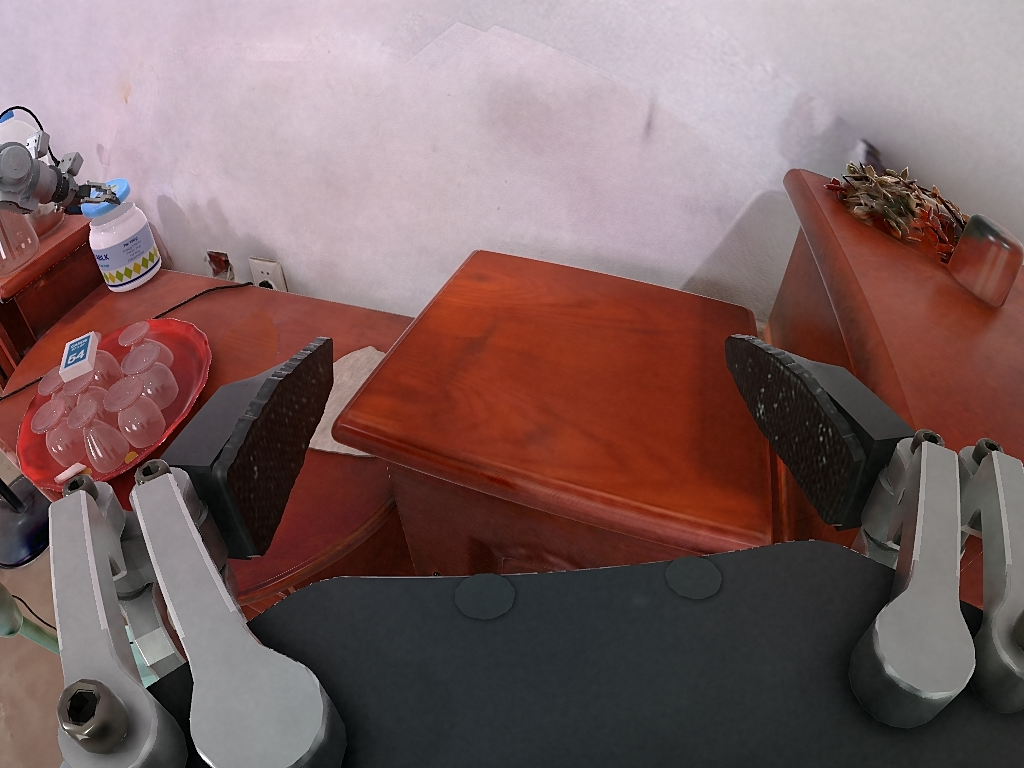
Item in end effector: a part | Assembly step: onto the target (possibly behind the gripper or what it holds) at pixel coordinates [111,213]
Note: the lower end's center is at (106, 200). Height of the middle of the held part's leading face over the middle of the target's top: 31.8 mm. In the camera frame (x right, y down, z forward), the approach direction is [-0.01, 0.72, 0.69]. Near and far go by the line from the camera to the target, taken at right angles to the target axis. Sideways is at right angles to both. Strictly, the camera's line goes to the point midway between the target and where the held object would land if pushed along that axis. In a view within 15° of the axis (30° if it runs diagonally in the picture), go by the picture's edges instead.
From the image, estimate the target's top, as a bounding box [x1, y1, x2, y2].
[89, 201, 134, 227]
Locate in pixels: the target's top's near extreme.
(114, 220)
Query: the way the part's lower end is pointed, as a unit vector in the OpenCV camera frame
[-0.08, 0.58, 0.81]
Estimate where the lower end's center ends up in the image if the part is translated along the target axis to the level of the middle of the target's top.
(111, 213)
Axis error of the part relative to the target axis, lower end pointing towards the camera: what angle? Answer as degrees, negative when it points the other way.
-10
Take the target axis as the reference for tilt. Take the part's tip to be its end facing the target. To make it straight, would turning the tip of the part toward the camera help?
Yes
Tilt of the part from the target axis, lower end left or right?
Right
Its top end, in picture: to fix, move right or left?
right
